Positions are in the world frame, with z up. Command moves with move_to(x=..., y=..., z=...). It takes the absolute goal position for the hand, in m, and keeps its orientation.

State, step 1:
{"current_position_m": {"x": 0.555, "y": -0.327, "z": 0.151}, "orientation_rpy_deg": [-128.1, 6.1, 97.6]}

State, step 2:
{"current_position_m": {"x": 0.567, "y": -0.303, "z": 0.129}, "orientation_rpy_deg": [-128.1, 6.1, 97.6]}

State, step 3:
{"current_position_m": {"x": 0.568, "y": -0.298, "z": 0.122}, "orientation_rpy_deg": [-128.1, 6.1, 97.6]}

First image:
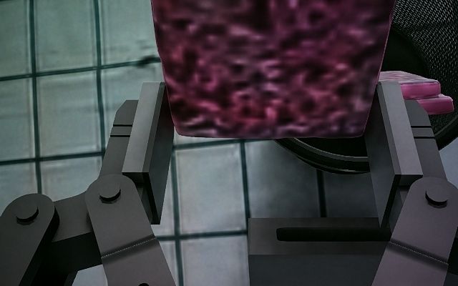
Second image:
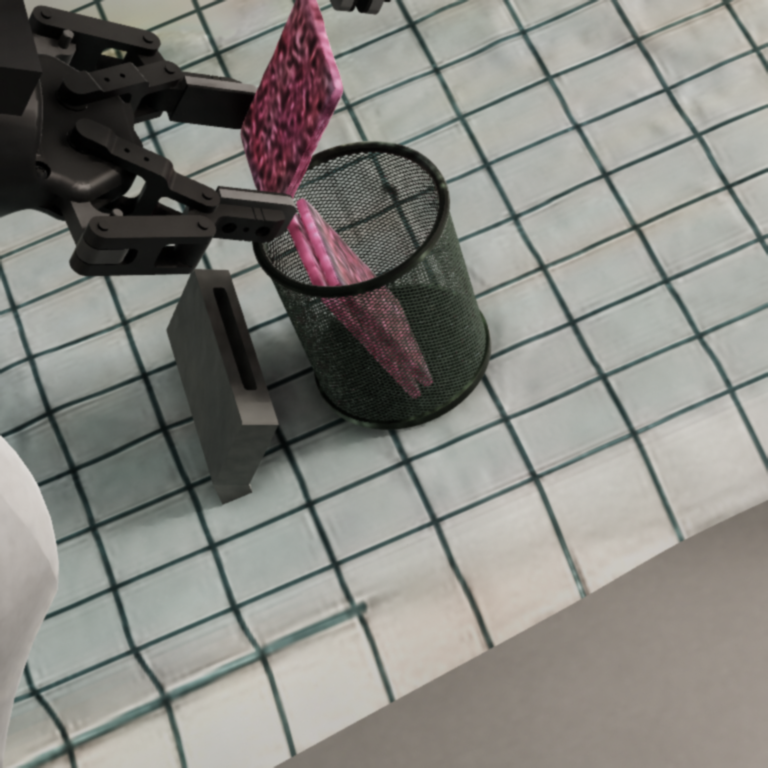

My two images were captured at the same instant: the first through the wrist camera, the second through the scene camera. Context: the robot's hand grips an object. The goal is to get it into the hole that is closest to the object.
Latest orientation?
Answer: [-128.1, 6.1, 97.6]
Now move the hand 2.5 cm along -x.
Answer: move_to(x=0.543, y=-0.298, z=0.122)
